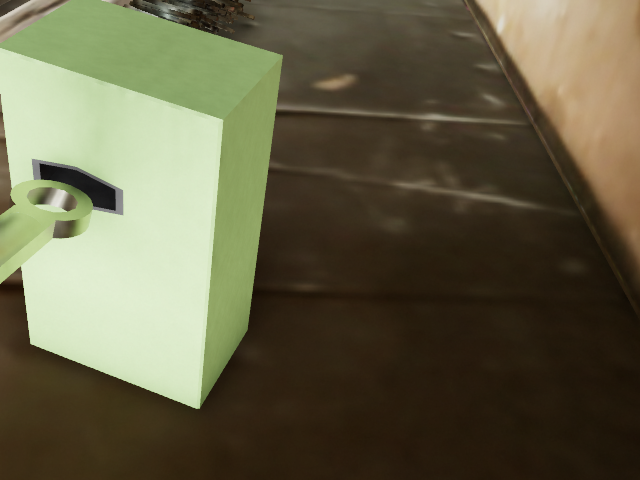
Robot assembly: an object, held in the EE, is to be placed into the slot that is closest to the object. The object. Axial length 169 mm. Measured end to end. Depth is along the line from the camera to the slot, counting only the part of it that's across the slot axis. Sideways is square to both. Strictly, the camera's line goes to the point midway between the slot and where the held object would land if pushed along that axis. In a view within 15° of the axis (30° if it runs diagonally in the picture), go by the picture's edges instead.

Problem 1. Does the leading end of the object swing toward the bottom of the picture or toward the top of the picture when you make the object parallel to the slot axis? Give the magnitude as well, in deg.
3 deg up
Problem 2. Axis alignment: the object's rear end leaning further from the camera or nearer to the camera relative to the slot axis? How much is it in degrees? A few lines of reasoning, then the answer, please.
Leading end at [69, 194]
20 mm back along its center line: [22, 230]
If it were straight, that would be at [13, 245]
The difference has a component of 15.1 px nearer to the camera
At about 3.05 px/mm, that's 15.1 / 3.05 = 5.0 mm
Its rear end leans asin(5.0 / 20) = 14° that way, so its leading end points further from the camera
Answer: 14 deg nearer
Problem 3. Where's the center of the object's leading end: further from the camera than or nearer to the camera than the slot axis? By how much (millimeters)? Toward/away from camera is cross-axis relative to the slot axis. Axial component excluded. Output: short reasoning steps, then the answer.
Leading end at [69, 194], slot at [77, 187]
Gap along the axis ≈ 3.5 mm
Pushed straight in, it lands at [77, 185]
Its miss has a component of 1.1 px nearer to the camera
Scale that way ≈ 2.99 px/mm
Offset = 1.1 / 2.99 = 0.4 mm
Answer: 0.4 mm nearer
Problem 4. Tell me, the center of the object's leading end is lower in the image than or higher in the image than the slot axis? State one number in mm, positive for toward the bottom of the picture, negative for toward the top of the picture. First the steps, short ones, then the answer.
Leading end at [69, 194], slot at [77, 187]
Gap along the axis ≈ 3.5 mm
Pushed straight in, it lands at [77, 185]
Its miss has a component of 0.8 px toward the top of the picture
Scale that way ≈ 4.59 px/mm
Offset = 0.8 / 4.59 = 0.2 mm
Answer: -0.2
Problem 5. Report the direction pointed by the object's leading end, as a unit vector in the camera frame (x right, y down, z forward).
[0.18, -0.41, 0.89]
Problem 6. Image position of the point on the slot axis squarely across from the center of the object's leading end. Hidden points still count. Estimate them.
[68, 195]
